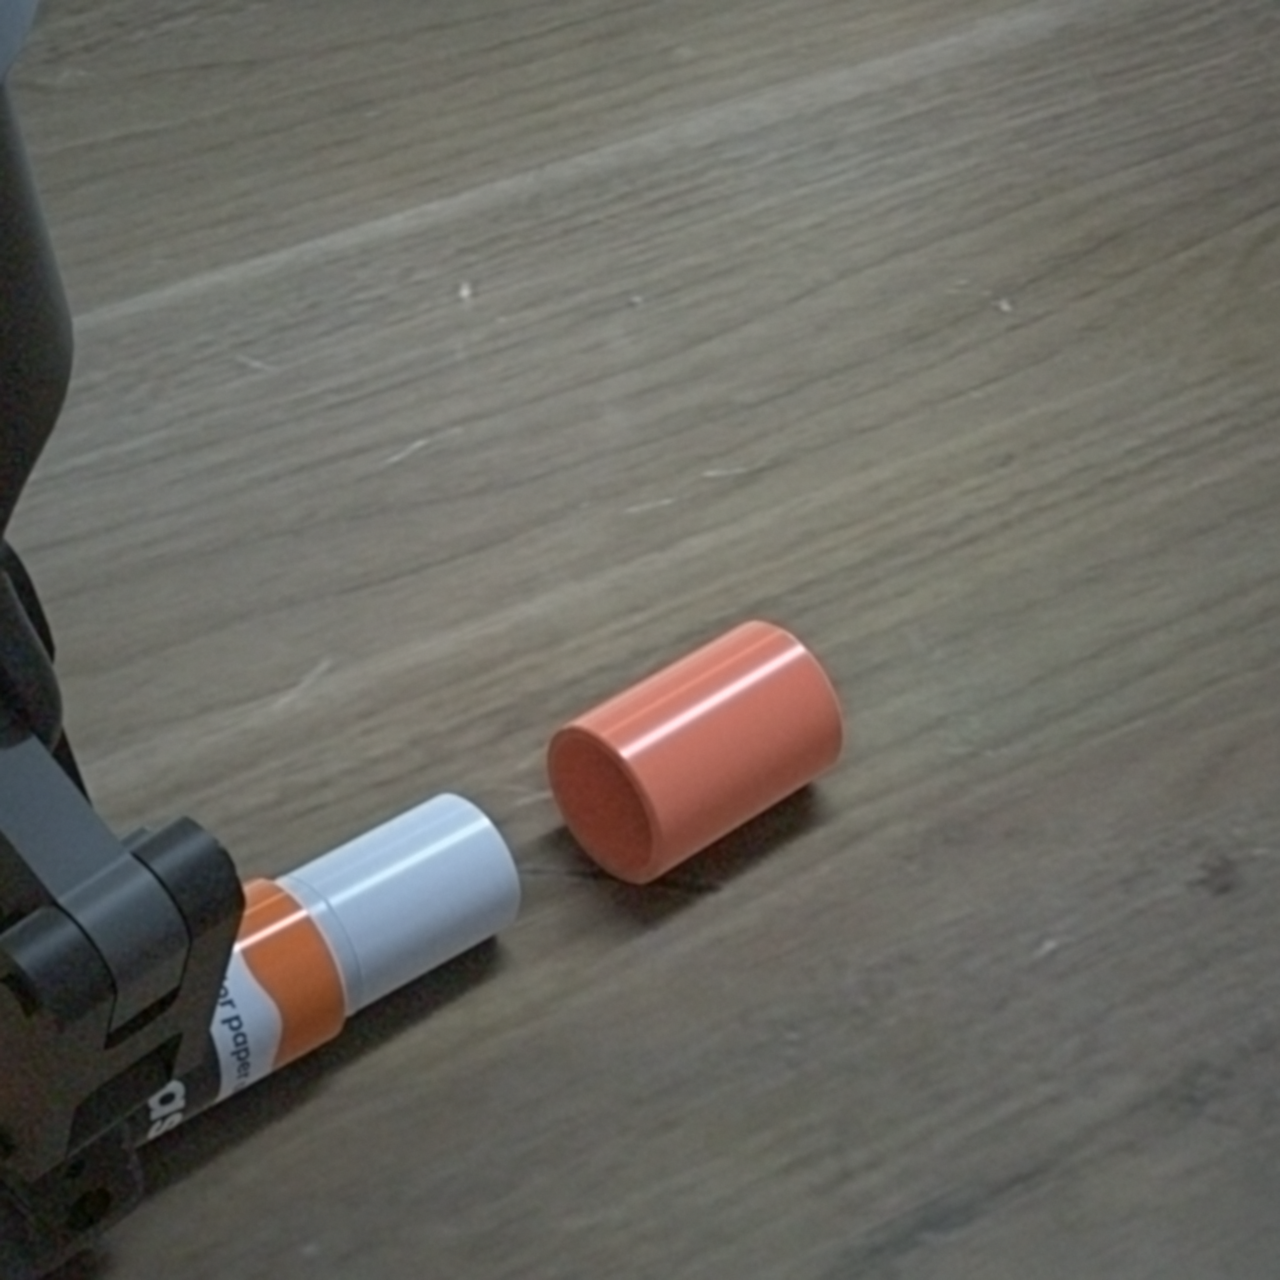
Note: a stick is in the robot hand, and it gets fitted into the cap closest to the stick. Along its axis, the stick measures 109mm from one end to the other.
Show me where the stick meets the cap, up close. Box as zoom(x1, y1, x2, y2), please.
zoom(50, 560, 690, 1200)
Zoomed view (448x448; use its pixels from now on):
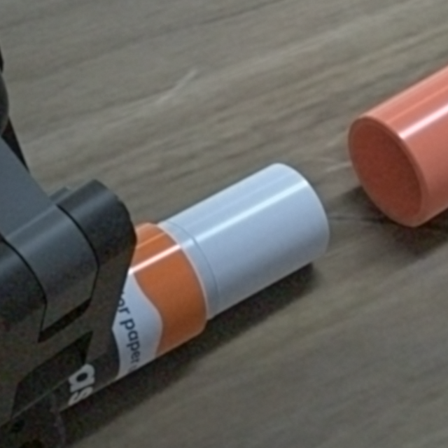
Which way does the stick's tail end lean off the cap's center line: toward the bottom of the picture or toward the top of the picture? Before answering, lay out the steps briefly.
Leading end at (296, 210)
30 mm back along its center line: (176, 275)
If it were straight, that would be at (176, 281)
The difference has a component of 5.4 px toward the top of the picture
At about 5.17 px/mm, that's 5.4 / 5.17 = 1.0 mm
Its tail end leans asin(1.0 / 30) = 2° that way, so its leading end points toward the bottom of the picture
Answer: up
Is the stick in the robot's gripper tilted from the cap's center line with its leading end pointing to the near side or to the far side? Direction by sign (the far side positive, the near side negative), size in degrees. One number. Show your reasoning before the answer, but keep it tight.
Leading end at (296, 210)
30 mm back along its center line: (176, 275)
If it were straight, that would be at (176, 281)
The difference has a component of 2.7 px to the near side
At about 2.06 px/mm, that's 2.7 / 2.06 = 1.3 mm
Its tail end leans asin(1.3 / 30) = 2° that way, so its leading end points to the far side
Answer: 2
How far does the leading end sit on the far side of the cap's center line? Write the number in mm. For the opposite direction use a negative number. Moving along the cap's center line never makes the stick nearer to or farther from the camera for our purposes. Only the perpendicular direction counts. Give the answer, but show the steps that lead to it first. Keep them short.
Leading end at (296, 210), cap at (386, 171)
Gap along the axis ≈ 19.4 mm
Pushed straight in, it lands at (370, 166)
Its miss has a component of 11.7 px to the far side
Scale that way ≈ 2.35 px/mm
Offset = 11.7 / 2.35 = 5.0 mm
Answer: 5.0
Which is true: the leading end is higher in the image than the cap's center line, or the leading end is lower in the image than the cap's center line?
higher
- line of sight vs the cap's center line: 62°
